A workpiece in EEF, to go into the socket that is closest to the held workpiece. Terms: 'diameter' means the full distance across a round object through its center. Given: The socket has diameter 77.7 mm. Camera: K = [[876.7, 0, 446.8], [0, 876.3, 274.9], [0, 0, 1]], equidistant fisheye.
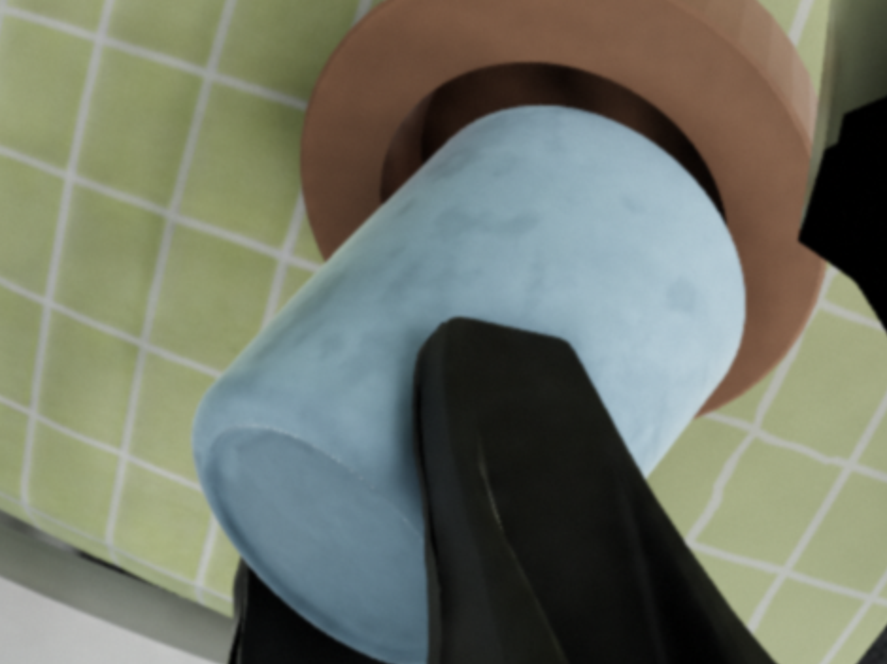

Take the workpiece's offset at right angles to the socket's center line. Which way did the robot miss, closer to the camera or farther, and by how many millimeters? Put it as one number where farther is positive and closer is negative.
+2 mm

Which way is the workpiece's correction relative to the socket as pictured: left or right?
Left

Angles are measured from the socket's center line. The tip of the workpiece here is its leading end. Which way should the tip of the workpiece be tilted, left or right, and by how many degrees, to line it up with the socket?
Left, 11 degrees
